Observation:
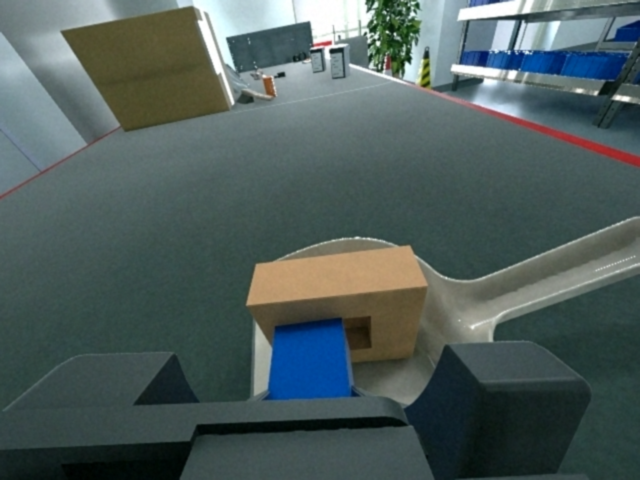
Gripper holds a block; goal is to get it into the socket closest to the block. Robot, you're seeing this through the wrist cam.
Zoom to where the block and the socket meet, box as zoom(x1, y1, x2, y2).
zoom(170, 210, 410, 450)
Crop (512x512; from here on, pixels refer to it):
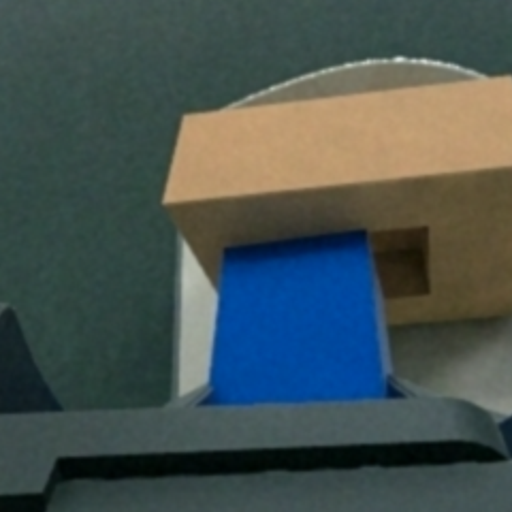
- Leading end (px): (308, 273)
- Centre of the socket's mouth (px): (360, 269)
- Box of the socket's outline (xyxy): [279, 225, 430, 306]
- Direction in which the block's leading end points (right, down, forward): [-0.03, -0.65, 0.76]
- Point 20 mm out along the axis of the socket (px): (366, 333)
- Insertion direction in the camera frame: [-0.02, -0.65, 0.76]
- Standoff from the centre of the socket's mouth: 0.8 mm
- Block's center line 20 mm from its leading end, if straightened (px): (308, 337)
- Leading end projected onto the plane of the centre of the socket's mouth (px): (308, 270)

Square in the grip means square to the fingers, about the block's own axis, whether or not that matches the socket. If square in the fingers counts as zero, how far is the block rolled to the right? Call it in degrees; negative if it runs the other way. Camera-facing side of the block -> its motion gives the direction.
-12.4

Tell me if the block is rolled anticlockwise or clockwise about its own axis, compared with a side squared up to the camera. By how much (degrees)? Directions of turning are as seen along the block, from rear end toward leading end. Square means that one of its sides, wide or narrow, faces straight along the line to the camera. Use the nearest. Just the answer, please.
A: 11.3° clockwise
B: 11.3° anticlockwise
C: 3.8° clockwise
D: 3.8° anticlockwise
B
